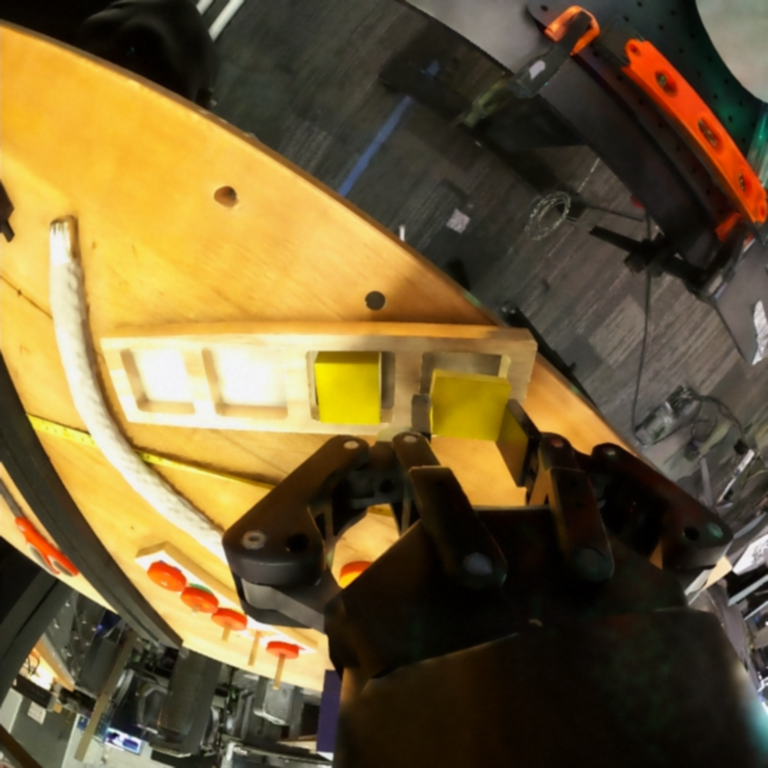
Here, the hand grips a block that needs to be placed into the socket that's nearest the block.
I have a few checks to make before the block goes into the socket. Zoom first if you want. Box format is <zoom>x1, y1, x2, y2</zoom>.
<zoom>390, 280, 580, 470</zoom>
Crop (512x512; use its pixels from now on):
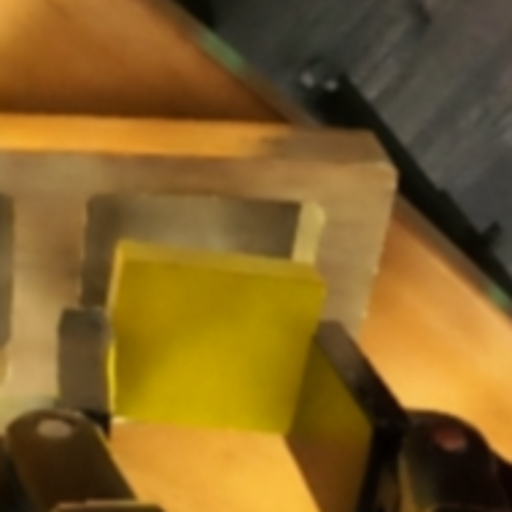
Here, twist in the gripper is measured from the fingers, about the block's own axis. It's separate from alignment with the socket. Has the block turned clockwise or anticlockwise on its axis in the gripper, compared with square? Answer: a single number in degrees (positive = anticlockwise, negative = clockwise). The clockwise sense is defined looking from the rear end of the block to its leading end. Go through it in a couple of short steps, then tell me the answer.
Across its leading end, its midline runs from [102, 315] to [294, 336]
Square in the fingers, that would run from [102, 321] to [296, 330]
So it's rolled about 4° clockwise
So: -4
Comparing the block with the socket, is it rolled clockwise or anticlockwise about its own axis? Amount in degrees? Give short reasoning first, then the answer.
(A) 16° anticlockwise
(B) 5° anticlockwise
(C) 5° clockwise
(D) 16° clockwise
Across its leading end, its midline runs from [102, 315] to [294, 336]
Matched to the socket, that would run from [102, 322] to [296, 329]
So it's rolled about 5° clockwise
So: C
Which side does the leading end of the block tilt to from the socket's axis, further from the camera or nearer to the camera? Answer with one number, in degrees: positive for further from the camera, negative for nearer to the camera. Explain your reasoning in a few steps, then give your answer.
Leading end at [200, 326]
10 mm back along its center line: [210, 351]
If it were straight, that would be at [210, 362]
The difference has a component of 10.2 px nearer to the camera
At about 5.21 px/mm, that's 10.2 / 5.21 = 2.0 mm
Its rear end leans asin(2.0 / 10) = 12° that way, so its leading end points further from the camera
So: +12
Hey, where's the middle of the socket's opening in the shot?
[194, 298]
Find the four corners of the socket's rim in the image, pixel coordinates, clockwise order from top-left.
[86, 191], [325, 201], [286, 390], [71, 387]
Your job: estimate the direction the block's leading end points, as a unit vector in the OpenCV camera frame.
[0.04, -0.34, 0.94]
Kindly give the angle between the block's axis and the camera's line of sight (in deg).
24°
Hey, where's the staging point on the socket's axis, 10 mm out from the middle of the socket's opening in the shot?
[203, 331]
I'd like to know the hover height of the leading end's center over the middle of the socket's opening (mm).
8.8 mm
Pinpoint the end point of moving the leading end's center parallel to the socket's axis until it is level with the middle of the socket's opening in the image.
[192, 297]
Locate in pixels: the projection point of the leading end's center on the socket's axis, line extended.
[202, 327]
